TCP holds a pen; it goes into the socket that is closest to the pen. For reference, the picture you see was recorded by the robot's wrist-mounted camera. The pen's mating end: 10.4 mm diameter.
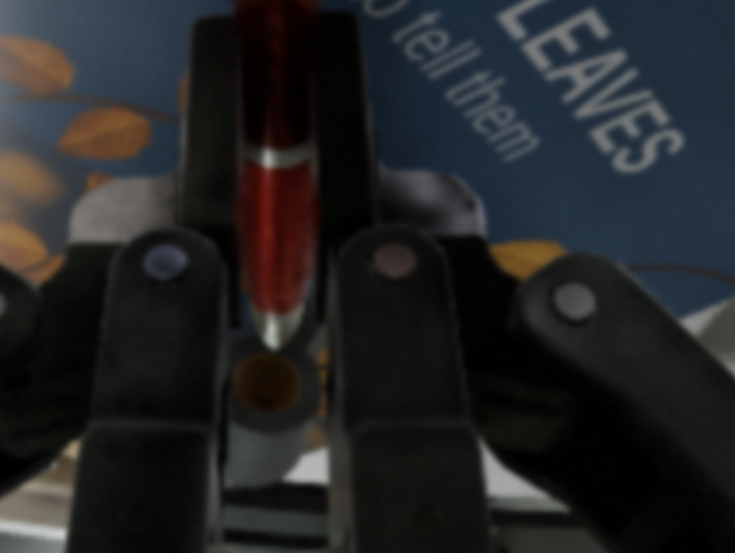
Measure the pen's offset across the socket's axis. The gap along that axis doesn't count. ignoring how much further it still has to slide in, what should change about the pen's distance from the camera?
make it closer

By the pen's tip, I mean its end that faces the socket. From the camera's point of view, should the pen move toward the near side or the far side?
Toward the near side.

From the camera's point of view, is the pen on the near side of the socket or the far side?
The far side.

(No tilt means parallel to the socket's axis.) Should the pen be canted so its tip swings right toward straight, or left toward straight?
Left

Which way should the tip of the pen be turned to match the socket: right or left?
Left
